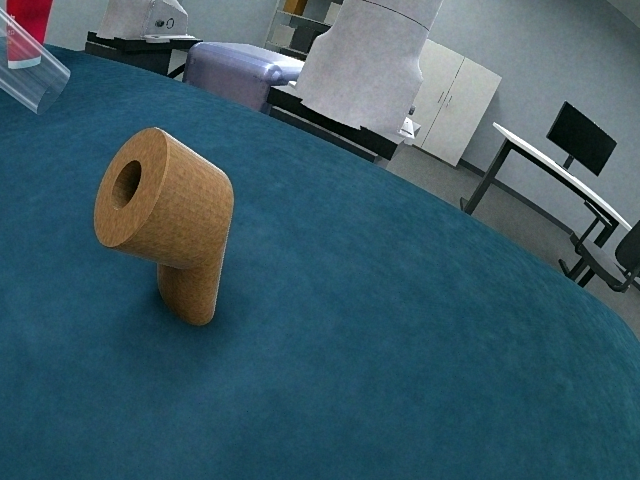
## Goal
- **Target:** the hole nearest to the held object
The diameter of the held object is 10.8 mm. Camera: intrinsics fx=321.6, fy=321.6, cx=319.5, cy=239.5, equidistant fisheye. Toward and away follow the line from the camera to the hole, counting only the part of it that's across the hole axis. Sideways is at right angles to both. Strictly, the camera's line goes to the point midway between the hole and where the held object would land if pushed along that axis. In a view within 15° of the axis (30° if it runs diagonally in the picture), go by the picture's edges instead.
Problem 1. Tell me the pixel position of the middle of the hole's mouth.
(125, 184)

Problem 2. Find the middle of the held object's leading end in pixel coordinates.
(52, 91)

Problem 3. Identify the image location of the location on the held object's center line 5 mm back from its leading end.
(36, 78)

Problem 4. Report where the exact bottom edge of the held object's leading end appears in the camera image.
(37, 114)

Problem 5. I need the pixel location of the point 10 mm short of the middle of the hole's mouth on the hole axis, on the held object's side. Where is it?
(96, 170)

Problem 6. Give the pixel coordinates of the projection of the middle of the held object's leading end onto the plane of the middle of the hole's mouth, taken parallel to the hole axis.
(157, 155)

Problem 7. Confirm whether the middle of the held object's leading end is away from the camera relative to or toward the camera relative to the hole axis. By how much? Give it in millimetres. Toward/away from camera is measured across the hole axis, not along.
toward, 9 mm

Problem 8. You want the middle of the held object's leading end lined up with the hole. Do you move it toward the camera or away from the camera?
away

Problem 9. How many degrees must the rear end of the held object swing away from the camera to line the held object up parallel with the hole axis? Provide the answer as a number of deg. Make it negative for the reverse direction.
10

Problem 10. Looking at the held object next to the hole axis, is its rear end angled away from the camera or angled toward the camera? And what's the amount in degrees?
toward, 10°

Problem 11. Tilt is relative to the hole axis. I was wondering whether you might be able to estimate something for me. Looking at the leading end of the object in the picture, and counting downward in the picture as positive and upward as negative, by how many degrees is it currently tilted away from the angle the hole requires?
+5°

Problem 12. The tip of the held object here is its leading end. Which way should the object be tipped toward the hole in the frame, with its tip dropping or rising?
rising
